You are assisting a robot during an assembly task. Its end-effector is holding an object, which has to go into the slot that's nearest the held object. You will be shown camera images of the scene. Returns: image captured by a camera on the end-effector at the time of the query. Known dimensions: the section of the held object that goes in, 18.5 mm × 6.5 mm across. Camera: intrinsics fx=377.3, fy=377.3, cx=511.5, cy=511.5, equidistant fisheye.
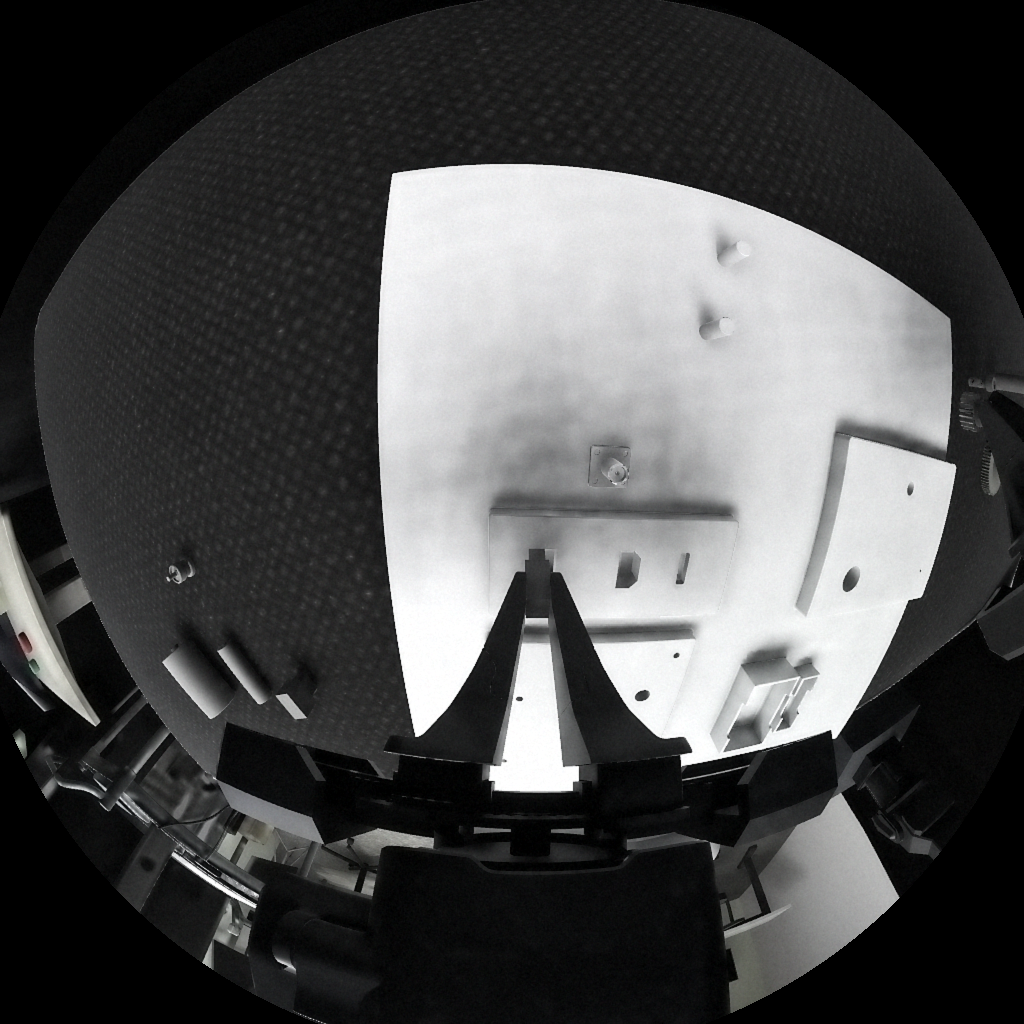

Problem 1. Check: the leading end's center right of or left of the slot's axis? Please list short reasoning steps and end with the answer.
Leading end at [536, 566], slot at [547, 569]
Gap along the axis ≈ 5.6 mm
Pushed straight in, it lands at [536, 561]
Its miss has a component of 10.0 px left
Scale that way ≈ 2.29 px/mm
Offset = 10.0 / 2.29 = 4.4 mm
Final answer: Left

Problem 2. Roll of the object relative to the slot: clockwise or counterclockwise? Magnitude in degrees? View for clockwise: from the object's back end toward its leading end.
Counterclockwise, 3°

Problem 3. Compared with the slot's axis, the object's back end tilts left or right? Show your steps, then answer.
Leading end at [536, 566]
20 mm back along its center line: [537, 598]
If it were straight, that would be at [538, 589]
The difference has a component of 1.8 px left
At about 2.67 px/mm, that's 1.8 / 2.67 = 0.7 mm
Its back end leans asin(0.7 / 20) = 2° that way, so its leading end points right
Final answer: Left

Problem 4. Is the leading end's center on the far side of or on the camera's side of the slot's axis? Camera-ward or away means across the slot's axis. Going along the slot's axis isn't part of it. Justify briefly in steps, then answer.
Leading end at [536, 566], slot at [547, 569]
Gap along the axis ≈ 5.6 mm
Pushed straight in, it lands at [536, 561]
Its miss has a component of 9.4 px towards the camera
Scale that way ≈ 2.07 px/mm
Offset = 9.4 / 2.07 = 4.5 mm
Final answer: Camera's side

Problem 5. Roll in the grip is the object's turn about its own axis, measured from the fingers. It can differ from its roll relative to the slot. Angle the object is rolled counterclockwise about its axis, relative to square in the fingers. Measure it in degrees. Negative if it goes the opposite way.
2

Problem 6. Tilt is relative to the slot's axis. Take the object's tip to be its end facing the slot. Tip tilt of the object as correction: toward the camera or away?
As correction, the tip should be tilted 12° away from the camera.

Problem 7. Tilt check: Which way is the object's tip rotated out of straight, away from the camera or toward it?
The tip is rotated 12° toward the camera.

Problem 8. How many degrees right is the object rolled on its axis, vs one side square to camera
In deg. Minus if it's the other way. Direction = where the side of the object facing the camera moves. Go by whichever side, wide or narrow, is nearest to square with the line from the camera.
2

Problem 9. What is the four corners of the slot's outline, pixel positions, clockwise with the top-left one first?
[539, 548], [557, 549], [554, 589], [537, 588]

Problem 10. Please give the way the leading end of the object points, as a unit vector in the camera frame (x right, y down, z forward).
[0.03, -0.48, 0.88]

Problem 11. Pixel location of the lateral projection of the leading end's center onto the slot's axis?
[547, 575]
